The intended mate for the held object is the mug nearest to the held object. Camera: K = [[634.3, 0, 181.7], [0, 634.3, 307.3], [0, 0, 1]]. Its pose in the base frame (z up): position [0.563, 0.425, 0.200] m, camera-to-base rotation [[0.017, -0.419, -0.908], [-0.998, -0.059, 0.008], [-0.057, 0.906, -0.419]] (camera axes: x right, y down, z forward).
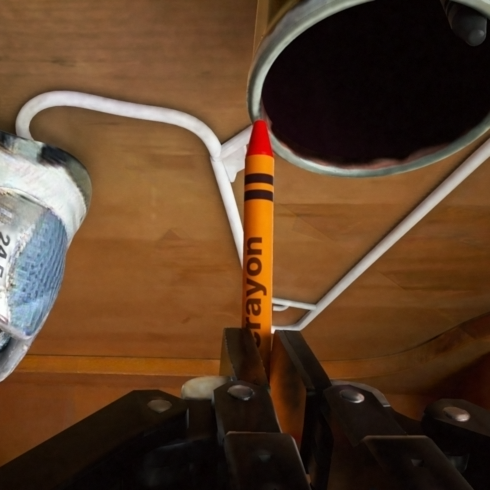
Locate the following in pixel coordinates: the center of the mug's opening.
(378, 100)

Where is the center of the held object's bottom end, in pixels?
(259, 121)

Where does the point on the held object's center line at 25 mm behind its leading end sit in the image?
(258, 207)

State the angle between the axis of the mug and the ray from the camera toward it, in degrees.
48

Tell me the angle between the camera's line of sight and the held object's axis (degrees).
68

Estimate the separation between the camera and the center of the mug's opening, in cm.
19.6 cm

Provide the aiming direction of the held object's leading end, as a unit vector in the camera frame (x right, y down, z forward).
[0.03, -0.99, 0.10]

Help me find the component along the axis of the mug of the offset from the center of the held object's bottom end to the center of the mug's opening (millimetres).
6

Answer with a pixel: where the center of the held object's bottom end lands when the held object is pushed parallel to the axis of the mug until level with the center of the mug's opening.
(260, 103)

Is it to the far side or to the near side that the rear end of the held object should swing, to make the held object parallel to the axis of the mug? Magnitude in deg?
19 deg to the near side

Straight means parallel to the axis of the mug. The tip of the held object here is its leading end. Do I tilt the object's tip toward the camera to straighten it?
No.

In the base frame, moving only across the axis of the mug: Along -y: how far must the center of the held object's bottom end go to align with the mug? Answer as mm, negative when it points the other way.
33

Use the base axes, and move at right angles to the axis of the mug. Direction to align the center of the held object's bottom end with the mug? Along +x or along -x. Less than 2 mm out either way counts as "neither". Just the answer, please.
+x

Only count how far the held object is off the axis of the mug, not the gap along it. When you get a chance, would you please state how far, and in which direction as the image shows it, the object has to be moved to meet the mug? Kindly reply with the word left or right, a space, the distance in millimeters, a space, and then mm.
right 33 mm

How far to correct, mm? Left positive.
-33 mm

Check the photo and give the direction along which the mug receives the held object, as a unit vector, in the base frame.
[0.00, 0.00, -1.00]

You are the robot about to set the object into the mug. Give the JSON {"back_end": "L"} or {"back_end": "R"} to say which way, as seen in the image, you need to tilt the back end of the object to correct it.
{"back_end": "R"}

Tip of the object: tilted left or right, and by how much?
Right by 3°

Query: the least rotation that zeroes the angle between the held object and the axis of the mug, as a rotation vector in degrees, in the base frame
[-2, 19, 0]

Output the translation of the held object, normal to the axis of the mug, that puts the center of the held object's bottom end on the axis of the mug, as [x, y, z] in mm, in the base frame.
[3.9, -33.1, 0.0]

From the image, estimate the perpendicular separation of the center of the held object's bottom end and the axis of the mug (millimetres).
33
